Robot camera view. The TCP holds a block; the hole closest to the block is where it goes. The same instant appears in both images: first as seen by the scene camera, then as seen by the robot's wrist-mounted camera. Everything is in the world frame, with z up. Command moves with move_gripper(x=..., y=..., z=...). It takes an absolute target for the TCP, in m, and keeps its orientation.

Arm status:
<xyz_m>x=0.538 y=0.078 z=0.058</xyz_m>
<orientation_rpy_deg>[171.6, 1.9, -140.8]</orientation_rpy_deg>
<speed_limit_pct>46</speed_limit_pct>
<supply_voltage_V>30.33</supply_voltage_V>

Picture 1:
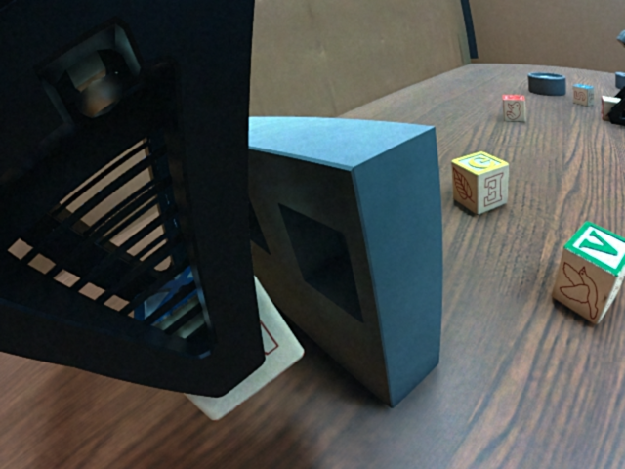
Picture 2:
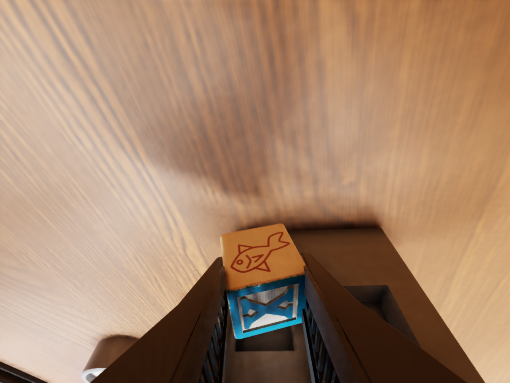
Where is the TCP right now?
x=0.538 y=0.078 z=0.058

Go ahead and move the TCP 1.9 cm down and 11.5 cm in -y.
move_gripper(x=0.538, y=-0.037, z=0.039)
